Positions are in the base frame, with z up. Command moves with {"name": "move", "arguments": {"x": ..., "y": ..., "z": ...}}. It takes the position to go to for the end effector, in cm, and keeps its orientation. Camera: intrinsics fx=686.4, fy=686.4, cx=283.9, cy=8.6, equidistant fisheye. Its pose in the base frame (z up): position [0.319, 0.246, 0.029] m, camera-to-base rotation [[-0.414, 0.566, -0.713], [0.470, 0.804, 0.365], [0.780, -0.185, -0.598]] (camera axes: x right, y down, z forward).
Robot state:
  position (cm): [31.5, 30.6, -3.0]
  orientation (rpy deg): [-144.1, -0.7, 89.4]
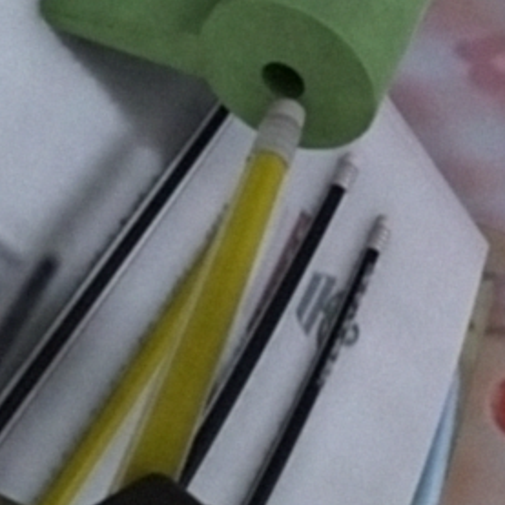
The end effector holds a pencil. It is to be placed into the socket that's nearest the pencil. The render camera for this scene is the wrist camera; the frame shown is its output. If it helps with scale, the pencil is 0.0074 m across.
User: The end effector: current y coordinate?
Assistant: 30.6 cm
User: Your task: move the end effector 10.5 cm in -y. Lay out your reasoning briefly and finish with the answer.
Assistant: Now at [31.5, 30.6, -3.0]
Move by [0.0, -10.5, 0.0]
x: 31.5 + 0.0 = 31.5
y: 30.6 - 10.5 = 20.1
z: -3.0 + 0.0 = -3.0
Answer: {"name": "move", "arguments": {"x": 31.5, "y": 20.1, "z": -3.0}}
